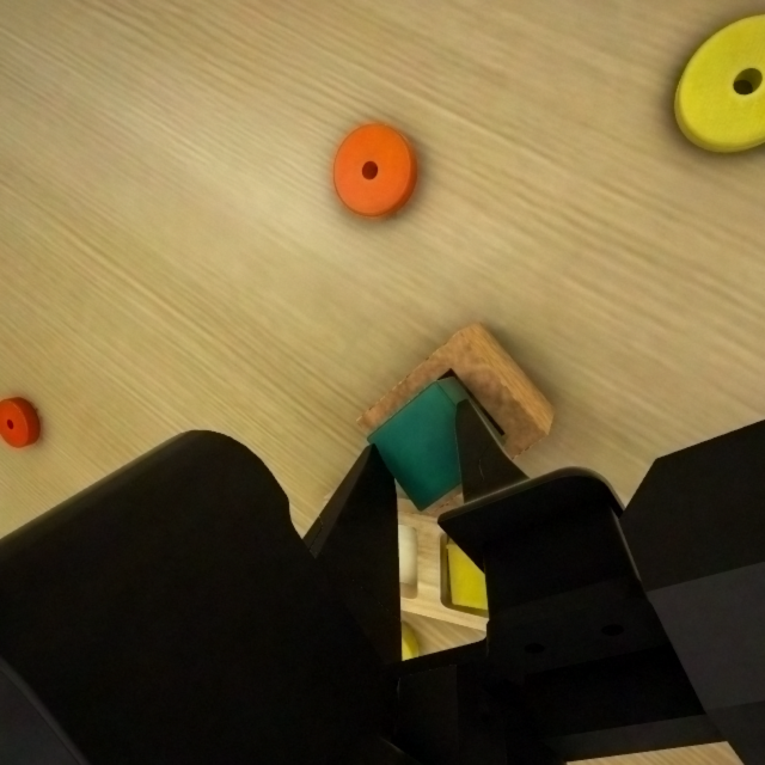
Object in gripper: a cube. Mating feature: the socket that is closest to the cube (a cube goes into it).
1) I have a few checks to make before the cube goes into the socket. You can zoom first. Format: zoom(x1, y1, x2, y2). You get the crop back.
zoom(320, 290, 590, 560)
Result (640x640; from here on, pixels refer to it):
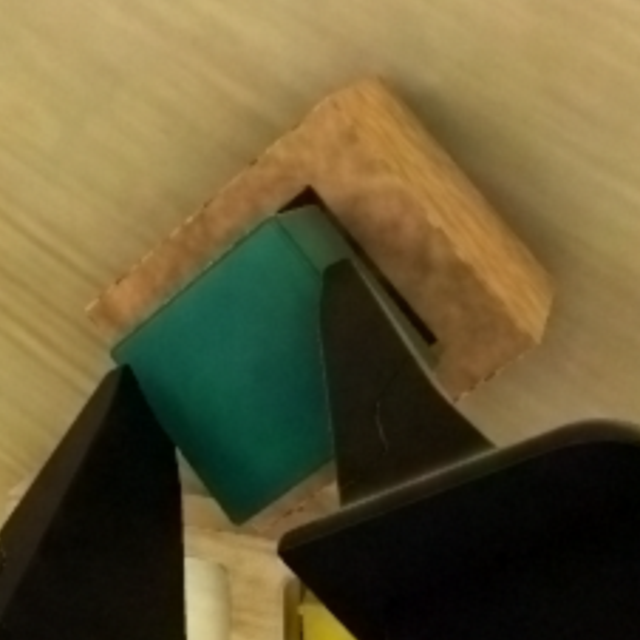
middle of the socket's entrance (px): (294, 329)
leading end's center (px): (298, 343)
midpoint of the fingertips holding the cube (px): (239, 343)
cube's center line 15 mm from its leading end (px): (272, 361)
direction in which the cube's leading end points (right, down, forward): [0.39, -0.08, 0.92]
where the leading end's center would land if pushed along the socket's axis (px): (303, 338)
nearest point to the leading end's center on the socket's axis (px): (289, 334)
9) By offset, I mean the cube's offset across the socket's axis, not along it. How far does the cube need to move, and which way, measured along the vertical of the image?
1.3 mm toward the top
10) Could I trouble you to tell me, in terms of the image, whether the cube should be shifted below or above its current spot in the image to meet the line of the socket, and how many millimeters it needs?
Above, 1.3 mm
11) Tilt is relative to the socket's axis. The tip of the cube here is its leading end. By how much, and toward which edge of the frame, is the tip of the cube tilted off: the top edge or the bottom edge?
7.1° toward the bottom edge
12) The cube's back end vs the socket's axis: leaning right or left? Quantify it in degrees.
0.1 degrees right
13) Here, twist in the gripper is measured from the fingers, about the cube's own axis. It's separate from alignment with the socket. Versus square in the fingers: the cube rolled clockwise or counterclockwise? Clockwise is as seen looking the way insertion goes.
counterclockwise
